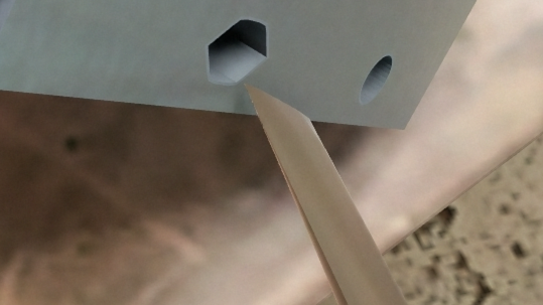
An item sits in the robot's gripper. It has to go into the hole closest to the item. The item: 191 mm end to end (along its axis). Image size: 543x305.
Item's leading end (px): (277, 101)
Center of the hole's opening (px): (238, 51)
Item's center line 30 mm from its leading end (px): (362, 281)
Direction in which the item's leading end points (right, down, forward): [-0.31, -0.74, 0.60]
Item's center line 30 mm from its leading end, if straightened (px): (472, 223)
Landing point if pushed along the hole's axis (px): (255, 87)

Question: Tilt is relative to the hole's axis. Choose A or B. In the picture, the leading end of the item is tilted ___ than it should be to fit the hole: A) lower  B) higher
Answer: B

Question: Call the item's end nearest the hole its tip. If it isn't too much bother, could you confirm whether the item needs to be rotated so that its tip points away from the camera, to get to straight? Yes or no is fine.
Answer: No

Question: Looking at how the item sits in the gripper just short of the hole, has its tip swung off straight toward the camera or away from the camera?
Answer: Its tip has swung 23° away from the camera.

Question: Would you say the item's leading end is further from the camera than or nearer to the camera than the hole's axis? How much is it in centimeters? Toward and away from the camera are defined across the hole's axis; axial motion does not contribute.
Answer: Further, 0.96 cm
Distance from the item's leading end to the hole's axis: 1.00 cm
